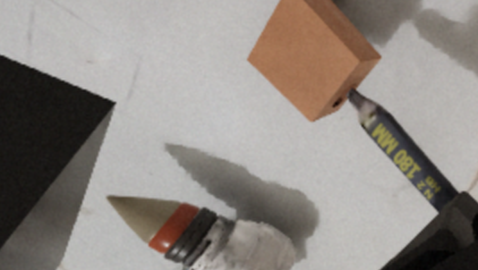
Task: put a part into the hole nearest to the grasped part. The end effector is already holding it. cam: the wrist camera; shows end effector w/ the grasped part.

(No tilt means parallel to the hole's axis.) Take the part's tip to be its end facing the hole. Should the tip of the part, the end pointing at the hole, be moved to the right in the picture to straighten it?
No
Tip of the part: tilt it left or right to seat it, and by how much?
Left by 2°
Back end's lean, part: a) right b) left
b
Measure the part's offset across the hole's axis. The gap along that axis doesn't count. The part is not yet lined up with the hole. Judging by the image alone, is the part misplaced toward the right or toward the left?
Toward the right
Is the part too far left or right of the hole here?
right
